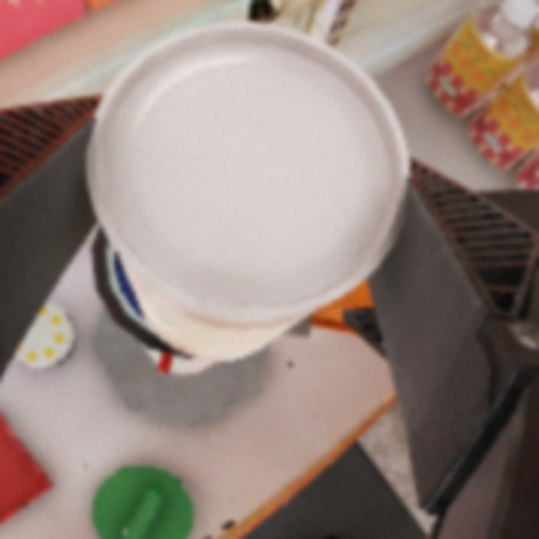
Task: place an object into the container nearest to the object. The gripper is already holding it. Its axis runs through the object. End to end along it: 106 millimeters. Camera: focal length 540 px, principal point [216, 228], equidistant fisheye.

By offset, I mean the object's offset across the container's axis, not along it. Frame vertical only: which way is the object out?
Toward the bottom
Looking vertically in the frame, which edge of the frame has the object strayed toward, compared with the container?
The bottom edge
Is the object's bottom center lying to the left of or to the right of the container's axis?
right
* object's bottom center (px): [217, 278]
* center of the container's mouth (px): [192, 255]
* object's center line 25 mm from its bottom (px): [222, 261]
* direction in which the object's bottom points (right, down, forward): [-0.06, 0.31, 0.95]
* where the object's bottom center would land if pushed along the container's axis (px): [216, 281]
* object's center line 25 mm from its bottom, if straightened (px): [222, 261]
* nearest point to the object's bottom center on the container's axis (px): [193, 251]
